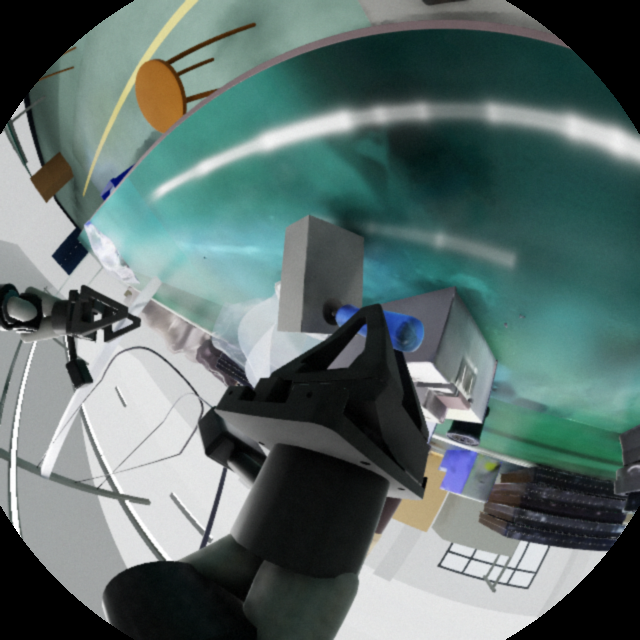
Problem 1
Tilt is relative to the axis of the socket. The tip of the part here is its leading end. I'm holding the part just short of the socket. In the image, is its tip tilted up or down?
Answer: Up
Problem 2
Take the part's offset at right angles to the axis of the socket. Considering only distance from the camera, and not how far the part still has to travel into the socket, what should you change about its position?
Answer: Move it farther from the camera
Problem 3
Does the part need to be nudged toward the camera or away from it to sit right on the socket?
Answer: Away from it
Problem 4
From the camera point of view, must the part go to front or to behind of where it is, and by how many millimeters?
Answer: To behind, 2.2 mm
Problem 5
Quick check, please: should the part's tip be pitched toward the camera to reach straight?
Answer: Yes
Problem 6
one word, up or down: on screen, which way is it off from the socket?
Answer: down
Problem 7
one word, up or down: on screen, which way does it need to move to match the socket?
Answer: up
